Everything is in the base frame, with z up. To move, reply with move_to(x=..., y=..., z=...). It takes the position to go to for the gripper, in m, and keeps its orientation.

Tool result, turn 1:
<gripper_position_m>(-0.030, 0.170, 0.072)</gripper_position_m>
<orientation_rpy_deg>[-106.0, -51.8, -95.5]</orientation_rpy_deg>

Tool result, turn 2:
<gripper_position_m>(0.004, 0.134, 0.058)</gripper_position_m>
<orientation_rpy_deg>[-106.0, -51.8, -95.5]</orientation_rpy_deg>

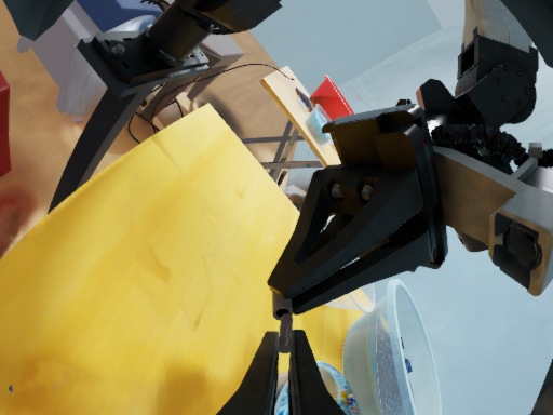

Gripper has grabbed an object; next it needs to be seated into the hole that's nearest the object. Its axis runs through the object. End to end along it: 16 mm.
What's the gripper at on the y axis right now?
0.134 m
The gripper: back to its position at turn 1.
move_to(x=-0.030, y=0.170, z=0.072)
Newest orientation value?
[-106.0, -51.8, -95.5]
